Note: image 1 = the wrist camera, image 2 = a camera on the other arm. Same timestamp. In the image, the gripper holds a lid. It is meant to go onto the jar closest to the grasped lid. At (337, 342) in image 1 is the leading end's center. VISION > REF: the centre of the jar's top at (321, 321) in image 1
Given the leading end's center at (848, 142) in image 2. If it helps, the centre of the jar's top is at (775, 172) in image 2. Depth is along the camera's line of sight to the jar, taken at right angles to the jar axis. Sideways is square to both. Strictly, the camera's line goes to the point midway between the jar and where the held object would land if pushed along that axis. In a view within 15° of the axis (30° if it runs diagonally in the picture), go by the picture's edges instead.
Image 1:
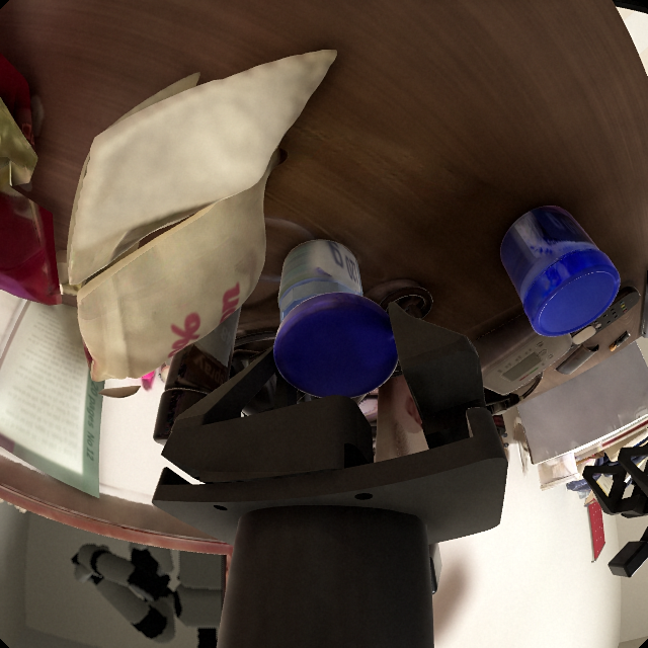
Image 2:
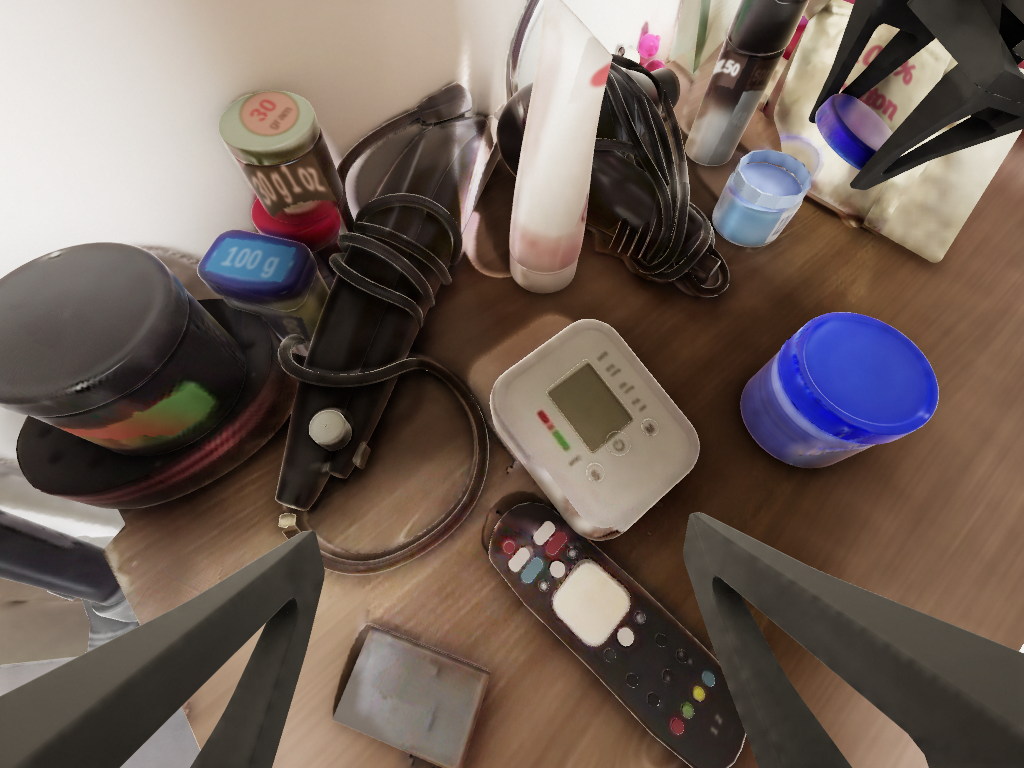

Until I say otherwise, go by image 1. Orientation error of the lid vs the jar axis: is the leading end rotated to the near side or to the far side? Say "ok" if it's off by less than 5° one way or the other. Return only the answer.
far side
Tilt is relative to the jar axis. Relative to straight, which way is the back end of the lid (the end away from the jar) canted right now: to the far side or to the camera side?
Camera side
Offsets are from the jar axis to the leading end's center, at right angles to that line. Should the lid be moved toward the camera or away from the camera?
away from the camera
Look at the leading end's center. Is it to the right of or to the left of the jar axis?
right
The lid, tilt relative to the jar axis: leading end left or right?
right
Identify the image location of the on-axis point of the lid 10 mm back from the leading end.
(337, 355)
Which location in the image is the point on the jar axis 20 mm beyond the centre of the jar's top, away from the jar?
(321, 348)
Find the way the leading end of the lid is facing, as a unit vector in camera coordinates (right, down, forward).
[0.05, -0.57, 0.82]
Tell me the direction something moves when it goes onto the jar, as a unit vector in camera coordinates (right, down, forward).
[-0.01, -0.80, 0.60]
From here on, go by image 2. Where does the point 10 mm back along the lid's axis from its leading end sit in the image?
(862, 129)
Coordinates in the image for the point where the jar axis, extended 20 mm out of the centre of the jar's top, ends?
(789, 148)
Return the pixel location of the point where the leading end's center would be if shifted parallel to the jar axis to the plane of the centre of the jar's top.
(816, 187)
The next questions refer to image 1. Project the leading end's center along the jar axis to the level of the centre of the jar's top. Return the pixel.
(335, 290)
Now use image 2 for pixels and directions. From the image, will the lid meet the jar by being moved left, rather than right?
Yes
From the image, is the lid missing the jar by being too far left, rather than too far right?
No
